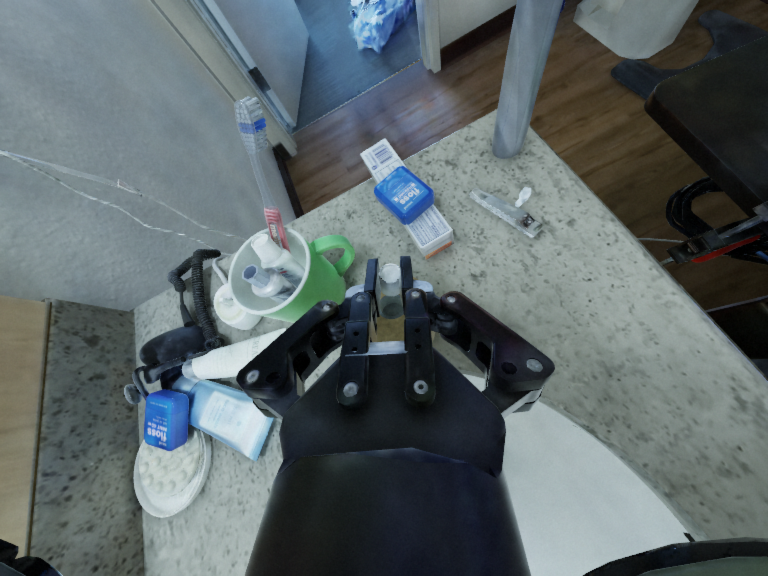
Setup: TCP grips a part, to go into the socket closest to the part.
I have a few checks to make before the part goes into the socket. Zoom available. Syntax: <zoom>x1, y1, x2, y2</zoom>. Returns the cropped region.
<zoom>330, 240, 430, 340</zoom>
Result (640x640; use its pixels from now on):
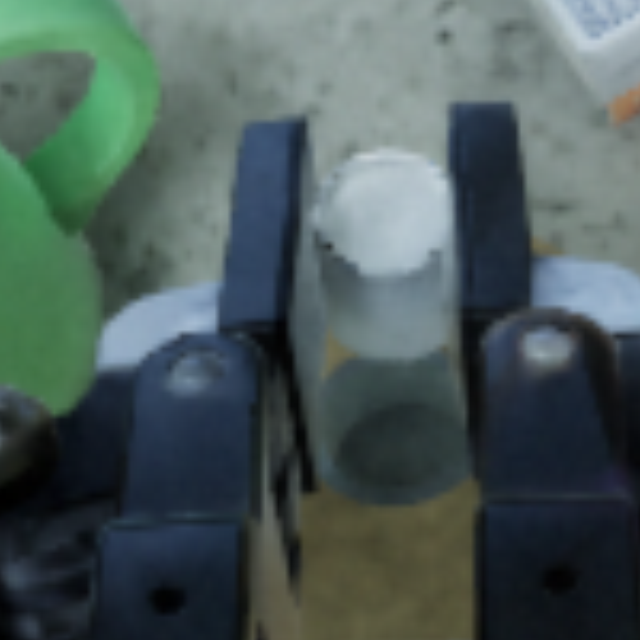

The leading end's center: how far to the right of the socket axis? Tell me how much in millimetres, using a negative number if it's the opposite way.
3.0

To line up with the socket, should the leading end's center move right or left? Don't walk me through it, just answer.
left

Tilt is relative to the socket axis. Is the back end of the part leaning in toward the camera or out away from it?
toward

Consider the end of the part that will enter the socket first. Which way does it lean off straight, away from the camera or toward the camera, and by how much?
Away from the camera, 10°
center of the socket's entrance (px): [397, 423]
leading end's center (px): [396, 290]
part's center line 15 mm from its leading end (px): [386, 230]
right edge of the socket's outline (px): [472, 409]
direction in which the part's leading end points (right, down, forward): [0.10, 0.42, 0.90]
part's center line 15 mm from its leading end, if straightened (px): [382, 209]
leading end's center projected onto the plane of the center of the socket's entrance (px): [420, 420]
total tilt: 10°
